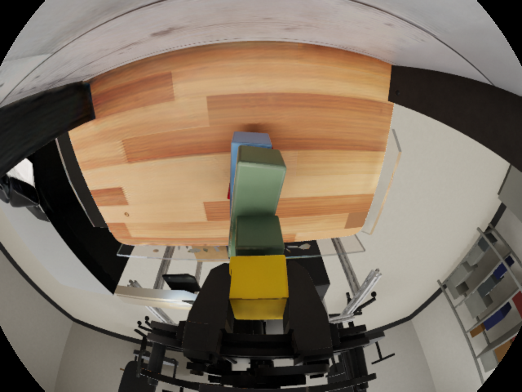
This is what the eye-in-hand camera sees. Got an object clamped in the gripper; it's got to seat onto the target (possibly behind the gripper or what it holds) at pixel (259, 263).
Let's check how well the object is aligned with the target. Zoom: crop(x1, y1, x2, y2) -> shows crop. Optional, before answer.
crop(200, 240, 300, 340)
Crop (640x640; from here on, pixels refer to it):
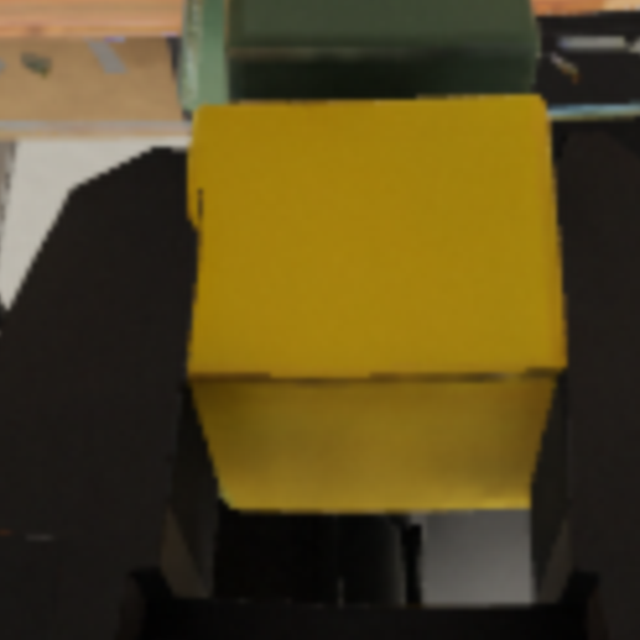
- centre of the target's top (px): (378, 149)
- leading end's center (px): (381, 193)
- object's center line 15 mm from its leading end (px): (378, 336)
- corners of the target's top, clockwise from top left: (222, 48), (545, 44), (508, 228), (236, 233)
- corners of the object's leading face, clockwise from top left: (192, 98), (548, 87), (541, 266), (244, 274)
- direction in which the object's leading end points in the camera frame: [0.01, -0.57, 0.82]
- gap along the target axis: 6.5 mm
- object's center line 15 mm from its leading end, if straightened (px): (390, 335)
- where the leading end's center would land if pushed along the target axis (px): (377, 137)
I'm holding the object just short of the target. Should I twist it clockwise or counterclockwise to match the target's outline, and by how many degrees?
Clockwise, 6 degrees.
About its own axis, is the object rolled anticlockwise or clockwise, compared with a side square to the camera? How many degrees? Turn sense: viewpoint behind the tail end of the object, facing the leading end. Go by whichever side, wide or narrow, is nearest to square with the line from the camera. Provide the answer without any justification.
anticlockwise, 5 degrees
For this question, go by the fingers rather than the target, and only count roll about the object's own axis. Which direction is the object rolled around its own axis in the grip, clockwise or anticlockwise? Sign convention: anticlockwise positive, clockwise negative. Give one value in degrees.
4
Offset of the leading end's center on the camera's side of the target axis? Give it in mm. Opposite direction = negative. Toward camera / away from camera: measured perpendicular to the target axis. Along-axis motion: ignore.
2.0
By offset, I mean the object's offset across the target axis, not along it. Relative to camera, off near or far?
Near
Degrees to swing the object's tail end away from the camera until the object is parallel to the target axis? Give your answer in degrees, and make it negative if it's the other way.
0
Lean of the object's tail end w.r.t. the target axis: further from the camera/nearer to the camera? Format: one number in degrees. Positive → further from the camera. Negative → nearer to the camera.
0
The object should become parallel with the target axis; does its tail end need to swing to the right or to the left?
right
